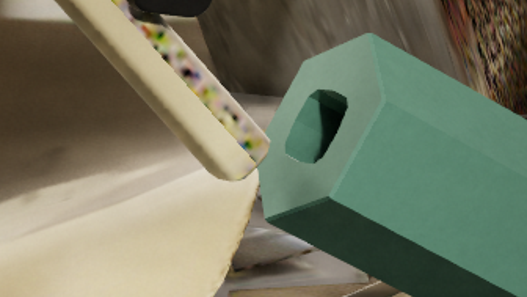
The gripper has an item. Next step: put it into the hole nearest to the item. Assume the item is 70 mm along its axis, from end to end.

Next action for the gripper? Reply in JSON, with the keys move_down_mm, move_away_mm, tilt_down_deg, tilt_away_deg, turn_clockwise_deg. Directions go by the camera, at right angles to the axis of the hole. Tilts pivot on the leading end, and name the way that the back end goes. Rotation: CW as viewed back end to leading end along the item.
{"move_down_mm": -9.5, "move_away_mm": -2.6, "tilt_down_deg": 19, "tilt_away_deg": -1, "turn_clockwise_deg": 0}

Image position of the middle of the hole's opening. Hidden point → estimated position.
(315, 126)

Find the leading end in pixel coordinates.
(245, 163)

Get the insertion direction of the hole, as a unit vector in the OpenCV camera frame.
[0.84, 0.43, 0.33]

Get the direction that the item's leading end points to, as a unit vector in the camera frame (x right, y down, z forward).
[0.65, 0.69, 0.31]

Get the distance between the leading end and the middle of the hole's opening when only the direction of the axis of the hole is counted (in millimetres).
5.8 mm

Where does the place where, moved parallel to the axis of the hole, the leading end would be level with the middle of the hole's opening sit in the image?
(276, 179)

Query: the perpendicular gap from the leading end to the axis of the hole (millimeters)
9.8 mm
